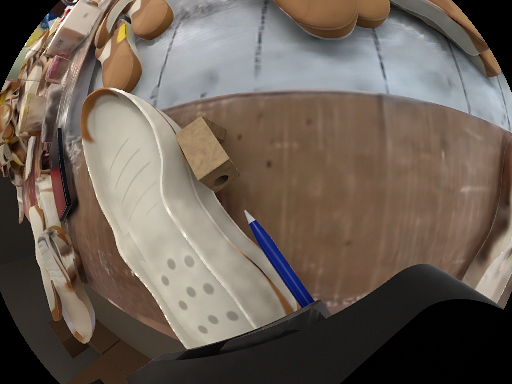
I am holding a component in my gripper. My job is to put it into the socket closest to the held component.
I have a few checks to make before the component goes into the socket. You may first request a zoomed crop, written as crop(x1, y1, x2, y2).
crop(180, 140, 300, 260)
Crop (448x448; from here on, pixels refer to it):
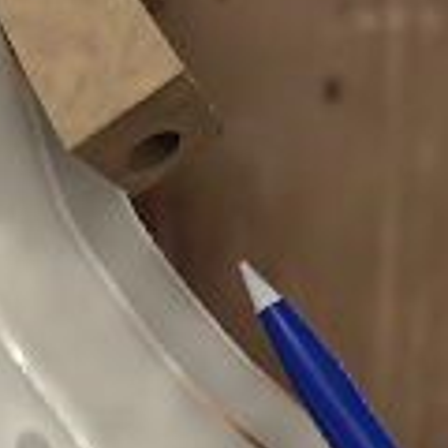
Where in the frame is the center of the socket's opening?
x=153, y=151
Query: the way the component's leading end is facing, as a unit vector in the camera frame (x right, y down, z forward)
[-0.54, -0.78, 0.31]
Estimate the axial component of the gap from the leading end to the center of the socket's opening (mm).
22.6
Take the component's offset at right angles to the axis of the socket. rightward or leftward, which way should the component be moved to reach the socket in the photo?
leftward
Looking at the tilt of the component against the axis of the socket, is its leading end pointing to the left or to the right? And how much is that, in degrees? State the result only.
0°
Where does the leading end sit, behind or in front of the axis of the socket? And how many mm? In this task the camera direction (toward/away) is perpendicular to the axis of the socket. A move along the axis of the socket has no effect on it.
1.9 mm behind
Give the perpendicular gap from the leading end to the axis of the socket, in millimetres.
3.1
